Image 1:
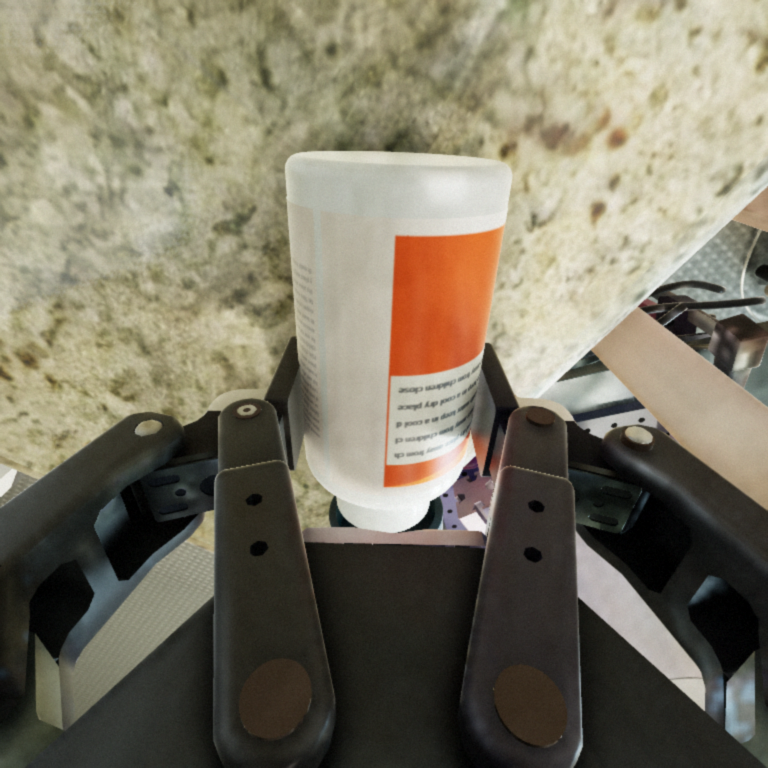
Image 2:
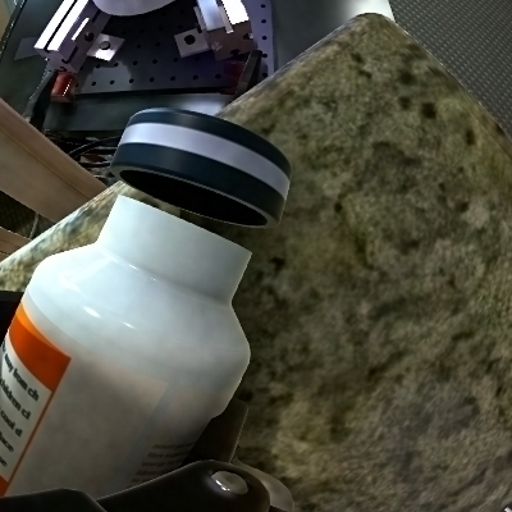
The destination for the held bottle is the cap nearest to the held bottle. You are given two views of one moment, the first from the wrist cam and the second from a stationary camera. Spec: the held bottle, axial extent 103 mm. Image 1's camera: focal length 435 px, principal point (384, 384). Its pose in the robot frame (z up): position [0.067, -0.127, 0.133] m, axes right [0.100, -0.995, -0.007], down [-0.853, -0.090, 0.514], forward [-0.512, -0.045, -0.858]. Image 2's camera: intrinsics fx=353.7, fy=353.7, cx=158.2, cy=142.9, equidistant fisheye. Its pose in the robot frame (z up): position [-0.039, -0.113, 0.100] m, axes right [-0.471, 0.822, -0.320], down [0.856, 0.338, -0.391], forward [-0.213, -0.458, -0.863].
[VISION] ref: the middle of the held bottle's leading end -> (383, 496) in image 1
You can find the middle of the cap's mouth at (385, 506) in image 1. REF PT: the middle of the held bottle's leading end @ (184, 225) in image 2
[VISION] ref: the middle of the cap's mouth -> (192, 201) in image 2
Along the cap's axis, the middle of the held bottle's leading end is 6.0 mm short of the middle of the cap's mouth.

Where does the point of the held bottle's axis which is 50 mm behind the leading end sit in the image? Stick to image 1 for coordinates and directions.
(389, 367)

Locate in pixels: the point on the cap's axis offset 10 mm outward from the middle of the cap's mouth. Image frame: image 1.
(384, 485)

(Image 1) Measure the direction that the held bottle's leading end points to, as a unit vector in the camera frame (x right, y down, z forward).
[-0.04, 0.86, 0.51]

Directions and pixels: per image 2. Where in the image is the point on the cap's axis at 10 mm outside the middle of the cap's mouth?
(177, 243)

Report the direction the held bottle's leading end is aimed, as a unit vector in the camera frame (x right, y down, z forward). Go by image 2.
[0.41, -0.88, 0.24]

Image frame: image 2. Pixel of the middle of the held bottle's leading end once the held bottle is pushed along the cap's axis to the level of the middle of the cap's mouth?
(193, 200)

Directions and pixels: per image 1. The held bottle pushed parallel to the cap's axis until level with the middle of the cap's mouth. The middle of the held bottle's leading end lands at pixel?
(384, 508)

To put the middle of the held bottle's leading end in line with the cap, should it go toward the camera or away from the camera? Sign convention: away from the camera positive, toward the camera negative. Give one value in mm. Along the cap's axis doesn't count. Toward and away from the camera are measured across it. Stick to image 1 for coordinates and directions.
0.9

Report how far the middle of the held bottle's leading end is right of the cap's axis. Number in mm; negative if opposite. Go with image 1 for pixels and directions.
-0.5

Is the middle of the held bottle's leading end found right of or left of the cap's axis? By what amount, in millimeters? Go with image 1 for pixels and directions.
left, 0.5 mm

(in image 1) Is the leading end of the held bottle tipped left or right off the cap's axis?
left
